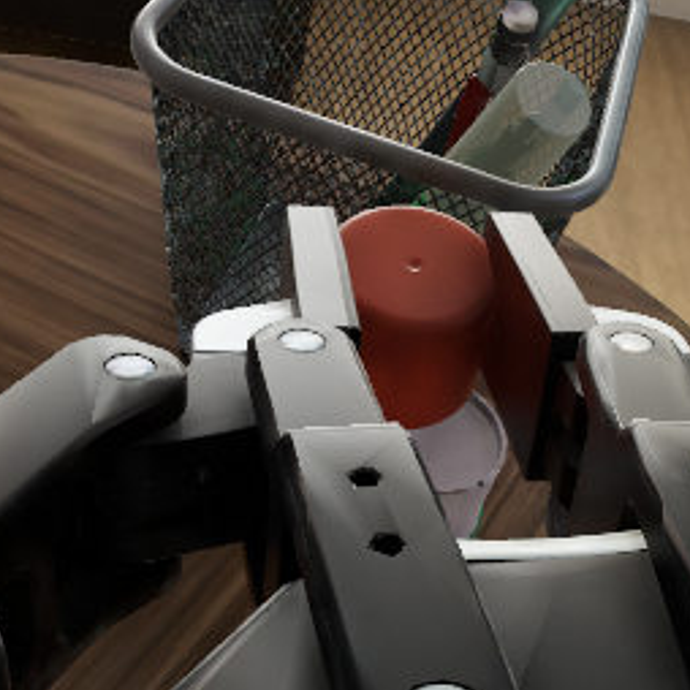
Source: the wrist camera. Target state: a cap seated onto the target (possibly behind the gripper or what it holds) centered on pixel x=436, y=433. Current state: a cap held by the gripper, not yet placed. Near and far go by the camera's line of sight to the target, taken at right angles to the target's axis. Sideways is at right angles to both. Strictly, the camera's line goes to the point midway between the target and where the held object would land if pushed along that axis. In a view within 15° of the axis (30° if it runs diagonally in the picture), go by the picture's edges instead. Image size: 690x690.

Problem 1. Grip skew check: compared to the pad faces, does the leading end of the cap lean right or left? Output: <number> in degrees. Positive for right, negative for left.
-1

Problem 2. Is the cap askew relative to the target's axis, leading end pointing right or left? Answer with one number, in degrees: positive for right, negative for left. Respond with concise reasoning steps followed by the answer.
Leading end at x=391, y=362
20 mm back along its center line: x=412, y=271
If it were straight, that would be at x=421, y=274
The difference has a component of 9.9 px left
At about 7.12 px/mm, that's 9.9 / 7.12 = 1.4 mm
Its top leans asin(1.4 / 20) = 4° that way, so its leading end points right
=> +4

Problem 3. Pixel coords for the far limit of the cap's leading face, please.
x=415, y=304

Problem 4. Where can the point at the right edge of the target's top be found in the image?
x=505, y=458

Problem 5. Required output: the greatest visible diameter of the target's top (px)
145 px

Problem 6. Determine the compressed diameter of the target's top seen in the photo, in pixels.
115 px

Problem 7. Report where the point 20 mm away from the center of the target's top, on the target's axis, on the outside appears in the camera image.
x=469, y=356

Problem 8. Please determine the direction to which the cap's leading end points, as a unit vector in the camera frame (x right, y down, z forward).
[-0.07, 0.77, 0.64]

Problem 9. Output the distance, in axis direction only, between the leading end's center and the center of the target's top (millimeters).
12.2 mm

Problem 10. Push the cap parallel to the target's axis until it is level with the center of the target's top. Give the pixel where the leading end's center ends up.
x=375, y=409
